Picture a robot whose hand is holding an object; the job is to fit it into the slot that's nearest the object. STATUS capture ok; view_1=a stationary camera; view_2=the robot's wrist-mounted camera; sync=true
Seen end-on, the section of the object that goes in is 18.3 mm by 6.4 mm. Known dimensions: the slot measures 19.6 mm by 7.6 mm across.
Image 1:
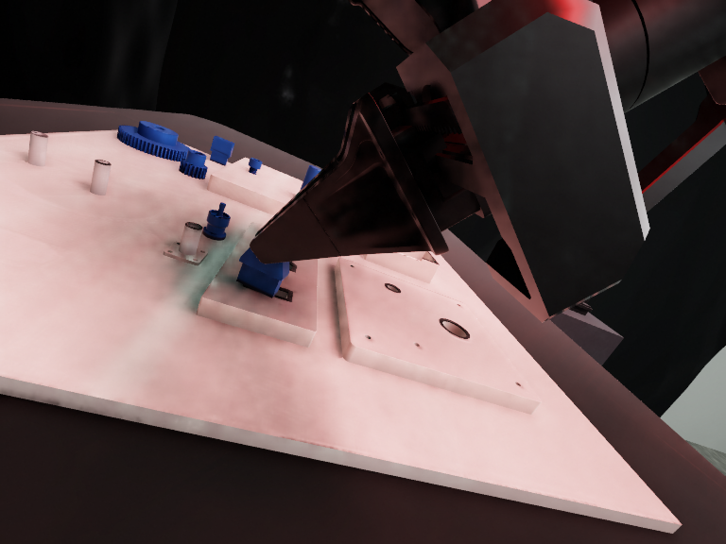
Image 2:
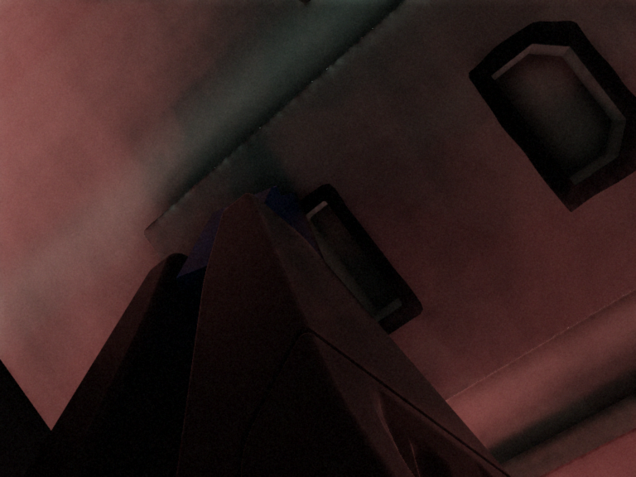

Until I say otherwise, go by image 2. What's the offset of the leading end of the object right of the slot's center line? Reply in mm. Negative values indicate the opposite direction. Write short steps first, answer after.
Leading end at (300, 255), slot at (344, 266)
Gap along the axis ≈ 1.0 mm
Pushed straight in, it lands at (302, 253)
Its miss has a component of 41.8 px left
Scale that way ≈ 6.38 px/mm
Offset = 41.8 / 6.38 = 6.6 mm
=> -6.6
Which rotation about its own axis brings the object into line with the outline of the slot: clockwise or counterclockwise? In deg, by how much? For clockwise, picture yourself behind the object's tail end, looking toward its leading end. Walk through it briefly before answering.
Across its leading end, its midline runs from (277, 198) to (323, 310)
Matched to the slot, that would run from (264, 206) to (337, 303)
So it's rolled about 15° clockwise
=> Counterclockwise, 15°
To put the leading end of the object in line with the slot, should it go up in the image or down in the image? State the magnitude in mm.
Down, 1.5 mm
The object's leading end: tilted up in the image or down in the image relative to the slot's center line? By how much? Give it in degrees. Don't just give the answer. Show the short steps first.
Leading end at (300, 255)
10 mm back along its center line: (278, 270)
If it were straight, that would be at (277, 269)
The difference has a component of 0.7 px down in the image
At about 7.23 px/mm, that's 0.7 / 7.23 = 0.1 mm
Its tail end leans asin(0.1 / 10) = 1° that way, so its leading end points up in the image
=> Up, 1°
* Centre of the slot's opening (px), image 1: (268, 288)
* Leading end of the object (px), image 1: (256, 287)
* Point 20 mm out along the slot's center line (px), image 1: (282, 252)
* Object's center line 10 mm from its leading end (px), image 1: (263, 269)
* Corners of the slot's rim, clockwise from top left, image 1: (249, 279), (288, 291), (287, 298), (246, 285)
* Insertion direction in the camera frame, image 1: [-0.40, 0.86, 0.32]
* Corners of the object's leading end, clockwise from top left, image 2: (259, 206), (295, 191), (342, 304), (305, 317)
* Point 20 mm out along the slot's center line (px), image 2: (303, 302)
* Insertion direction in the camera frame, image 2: [0.29, -0.17, 0.94]
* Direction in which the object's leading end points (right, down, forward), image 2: [0.27, -0.18, 0.94]
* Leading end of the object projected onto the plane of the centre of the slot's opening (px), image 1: (256, 289)
